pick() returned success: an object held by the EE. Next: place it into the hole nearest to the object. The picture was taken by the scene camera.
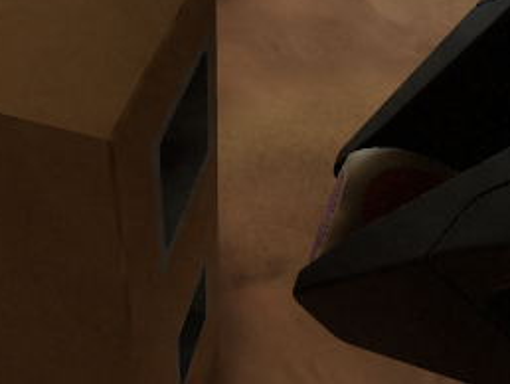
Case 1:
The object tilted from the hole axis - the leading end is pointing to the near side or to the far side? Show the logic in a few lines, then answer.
If it were straight, the object would be seen about 87° from end-on
It's seen about 94° from end-on
Its rear end leans 94 - 87 = 7° to the far side, so its leading end points to the near side
=> Near side

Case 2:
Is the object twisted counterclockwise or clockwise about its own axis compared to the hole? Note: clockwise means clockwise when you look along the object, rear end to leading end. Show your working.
Across its leading end, its midline runs from [306, 278] to [343, 159]
Matched to the hole, that would run from [310, 270] to [339, 167]
So it's rolled about 14° counterclockwise
=> Counterclockwise

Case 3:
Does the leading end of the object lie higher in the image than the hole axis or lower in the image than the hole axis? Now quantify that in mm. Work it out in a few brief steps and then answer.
Leading end at [326, 215], hole at [186, 147]
Gap along the axis ≈ 26.5 mm
Pushed straight in, it lands at [162, 173]
Its miss has a component of 30.9 px toward the bottom of the picture
Scale that way ≈ 5.94 px/mm
Offset = 30.9 / 5.94 = 5.2 mm
=> Lower, 5.2 mm

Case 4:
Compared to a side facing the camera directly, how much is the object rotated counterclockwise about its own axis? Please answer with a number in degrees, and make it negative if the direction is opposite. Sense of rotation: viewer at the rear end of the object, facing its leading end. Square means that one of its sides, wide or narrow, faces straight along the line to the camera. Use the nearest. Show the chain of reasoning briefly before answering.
Across its leading end, its midline runs from [306, 278] to [343, 159]
Square to the camera, that would run from [302, 282] to [349, 151]
So it's rolled about 27° clockwise
=> -27

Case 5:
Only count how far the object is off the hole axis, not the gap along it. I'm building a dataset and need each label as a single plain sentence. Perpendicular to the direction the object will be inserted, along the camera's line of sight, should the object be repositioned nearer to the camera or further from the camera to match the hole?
It should be repositioned further from the camera.

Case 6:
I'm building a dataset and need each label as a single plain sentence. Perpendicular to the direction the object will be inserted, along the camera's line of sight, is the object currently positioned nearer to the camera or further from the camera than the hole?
It is positioned nearer to the camera.

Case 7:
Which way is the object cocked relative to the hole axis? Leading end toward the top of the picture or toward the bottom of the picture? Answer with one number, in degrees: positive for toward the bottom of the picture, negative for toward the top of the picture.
-10

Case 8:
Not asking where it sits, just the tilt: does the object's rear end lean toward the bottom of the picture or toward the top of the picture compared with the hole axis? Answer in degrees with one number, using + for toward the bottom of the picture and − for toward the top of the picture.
10
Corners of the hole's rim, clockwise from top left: [206, 45], [208, 149], [165, 254], [158, 145]
